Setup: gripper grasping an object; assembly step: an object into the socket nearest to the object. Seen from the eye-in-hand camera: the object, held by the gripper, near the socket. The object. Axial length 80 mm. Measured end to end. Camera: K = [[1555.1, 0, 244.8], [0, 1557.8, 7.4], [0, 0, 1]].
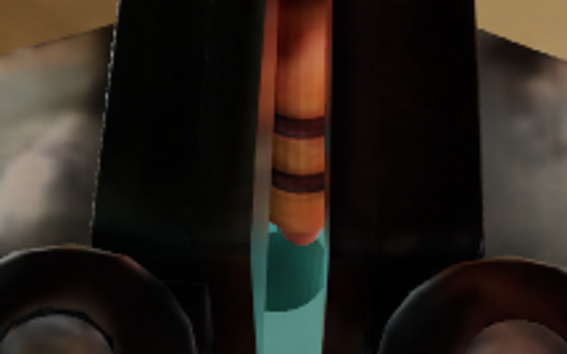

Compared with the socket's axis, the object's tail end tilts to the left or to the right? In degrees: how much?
3° left
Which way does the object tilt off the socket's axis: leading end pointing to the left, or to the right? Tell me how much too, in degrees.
3° right
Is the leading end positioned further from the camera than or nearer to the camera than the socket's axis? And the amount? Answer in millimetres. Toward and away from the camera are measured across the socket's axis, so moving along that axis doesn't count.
2 mm further
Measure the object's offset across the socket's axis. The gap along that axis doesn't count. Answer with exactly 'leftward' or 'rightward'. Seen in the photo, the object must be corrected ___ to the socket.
leftward
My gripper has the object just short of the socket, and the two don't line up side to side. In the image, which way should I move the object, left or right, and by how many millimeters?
Left, 2 mm
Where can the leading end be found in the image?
(300, 231)
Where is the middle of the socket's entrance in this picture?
(274, 264)
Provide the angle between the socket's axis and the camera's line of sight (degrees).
35
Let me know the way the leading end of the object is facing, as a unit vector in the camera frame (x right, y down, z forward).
[0.02, 0.69, 0.72]
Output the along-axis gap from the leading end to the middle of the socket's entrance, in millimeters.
2
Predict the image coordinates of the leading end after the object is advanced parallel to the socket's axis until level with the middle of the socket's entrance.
(299, 245)
